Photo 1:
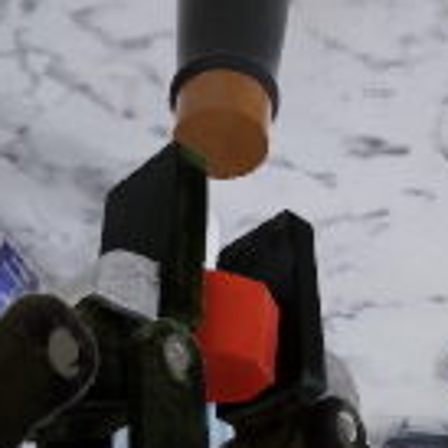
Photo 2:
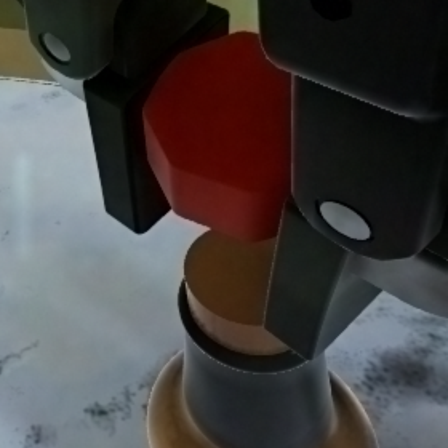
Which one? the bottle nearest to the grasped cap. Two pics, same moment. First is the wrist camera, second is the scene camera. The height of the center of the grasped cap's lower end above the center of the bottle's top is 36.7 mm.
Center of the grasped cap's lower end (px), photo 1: (209, 303)
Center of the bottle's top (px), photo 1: (220, 145)
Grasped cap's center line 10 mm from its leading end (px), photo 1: (205, 356)
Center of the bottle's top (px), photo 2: (247, 271)
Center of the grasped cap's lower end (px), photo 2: (246, 159)
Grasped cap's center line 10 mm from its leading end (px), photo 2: (246, 119)
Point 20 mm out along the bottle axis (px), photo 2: (244, 204)
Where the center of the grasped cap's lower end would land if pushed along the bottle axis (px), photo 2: (252, 293)
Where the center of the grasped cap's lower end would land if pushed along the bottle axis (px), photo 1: (220, 160)
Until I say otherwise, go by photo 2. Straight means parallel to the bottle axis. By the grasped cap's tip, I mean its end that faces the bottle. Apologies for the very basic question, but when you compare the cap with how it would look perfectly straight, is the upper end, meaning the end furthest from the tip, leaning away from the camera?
No
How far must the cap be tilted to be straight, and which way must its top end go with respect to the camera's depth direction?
7.9 degrees, top end away from the camera
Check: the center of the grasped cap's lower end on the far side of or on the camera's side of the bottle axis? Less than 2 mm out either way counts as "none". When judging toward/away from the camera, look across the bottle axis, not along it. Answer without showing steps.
Camera's side
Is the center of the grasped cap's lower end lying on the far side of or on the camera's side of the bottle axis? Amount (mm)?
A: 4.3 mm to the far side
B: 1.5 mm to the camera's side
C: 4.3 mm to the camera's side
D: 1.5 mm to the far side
C
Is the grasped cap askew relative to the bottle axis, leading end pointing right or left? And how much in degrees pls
Left, 1.0°
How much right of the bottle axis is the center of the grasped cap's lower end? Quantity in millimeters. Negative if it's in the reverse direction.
0.5
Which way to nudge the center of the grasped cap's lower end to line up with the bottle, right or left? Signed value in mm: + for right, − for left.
-0.5
